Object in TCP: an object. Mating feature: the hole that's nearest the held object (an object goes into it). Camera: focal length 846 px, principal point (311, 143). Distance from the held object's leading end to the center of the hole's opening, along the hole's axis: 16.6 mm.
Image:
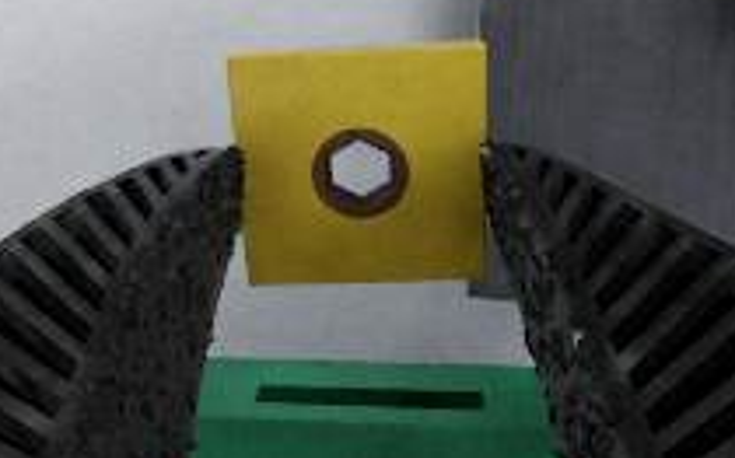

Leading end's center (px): (365, 277)
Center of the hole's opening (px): (368, 397)
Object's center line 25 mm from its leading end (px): (355, 75)
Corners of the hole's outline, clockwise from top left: (260, 384), (484, 391), (485, 410), (253, 402)
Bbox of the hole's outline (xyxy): [253, 384, 485, 410]
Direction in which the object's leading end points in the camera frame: [0.06, 0.94, 0.33]
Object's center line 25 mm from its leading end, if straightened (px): (356, 72)
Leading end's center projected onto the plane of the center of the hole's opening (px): (370, 398)

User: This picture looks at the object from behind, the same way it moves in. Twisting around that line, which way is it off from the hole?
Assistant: Counterclockwise.

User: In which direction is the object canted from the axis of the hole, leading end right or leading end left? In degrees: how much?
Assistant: 0°

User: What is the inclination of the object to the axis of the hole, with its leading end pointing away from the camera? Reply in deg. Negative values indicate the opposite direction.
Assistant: 3

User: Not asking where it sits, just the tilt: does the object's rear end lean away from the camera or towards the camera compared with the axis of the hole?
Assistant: Towards
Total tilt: 3°
